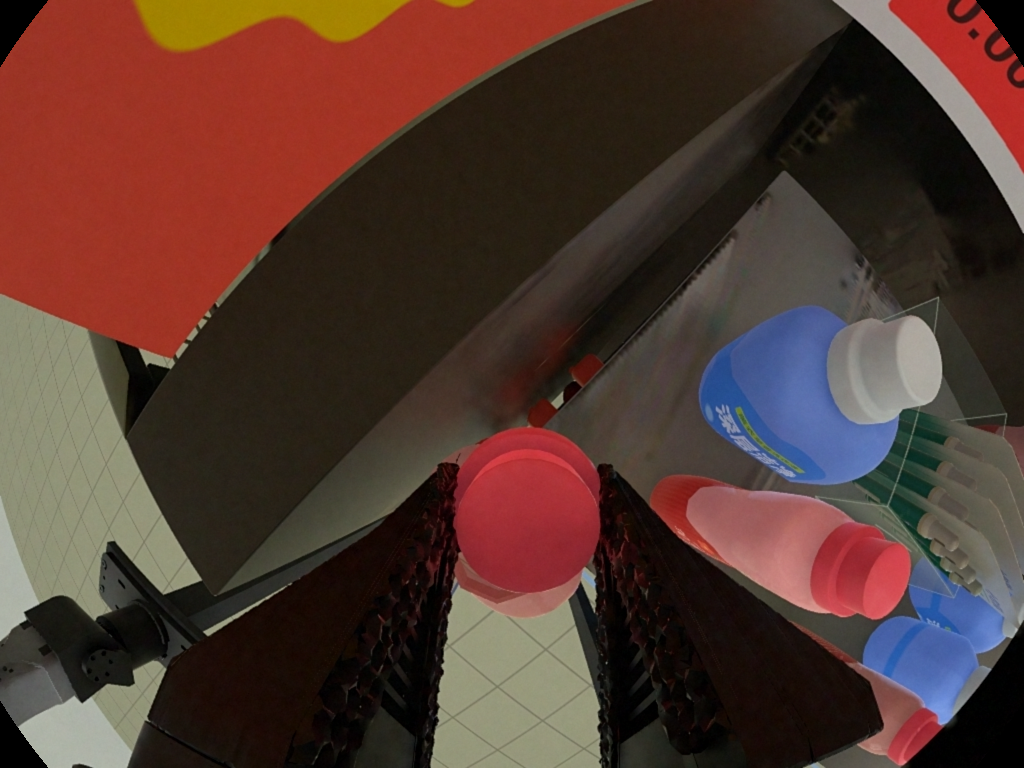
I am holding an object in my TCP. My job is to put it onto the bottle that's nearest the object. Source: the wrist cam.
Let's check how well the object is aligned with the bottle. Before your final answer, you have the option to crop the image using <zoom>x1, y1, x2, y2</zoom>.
<zoom>360, 280, 700, 620</zoom>
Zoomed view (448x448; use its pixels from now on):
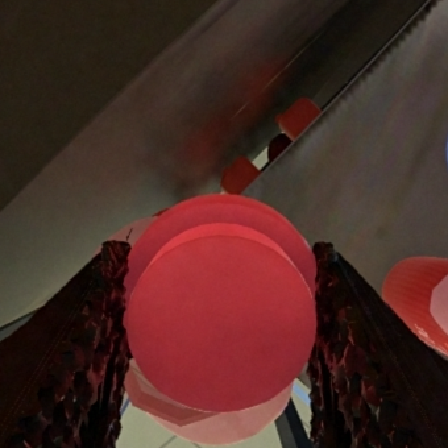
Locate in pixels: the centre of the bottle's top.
x=182, y=363
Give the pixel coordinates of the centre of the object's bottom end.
x=220, y=288
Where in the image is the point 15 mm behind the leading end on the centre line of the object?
x=221, y=308
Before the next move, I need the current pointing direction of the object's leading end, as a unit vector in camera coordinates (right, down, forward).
[0.03, 0.05, 1.00]
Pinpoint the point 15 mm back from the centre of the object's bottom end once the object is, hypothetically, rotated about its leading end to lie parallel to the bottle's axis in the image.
x=221, y=300
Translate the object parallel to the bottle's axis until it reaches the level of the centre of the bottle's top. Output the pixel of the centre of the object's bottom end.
x=220, y=279
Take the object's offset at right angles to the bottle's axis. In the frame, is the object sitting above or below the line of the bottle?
Above
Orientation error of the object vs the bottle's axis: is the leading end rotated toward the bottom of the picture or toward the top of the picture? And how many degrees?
5.3° up
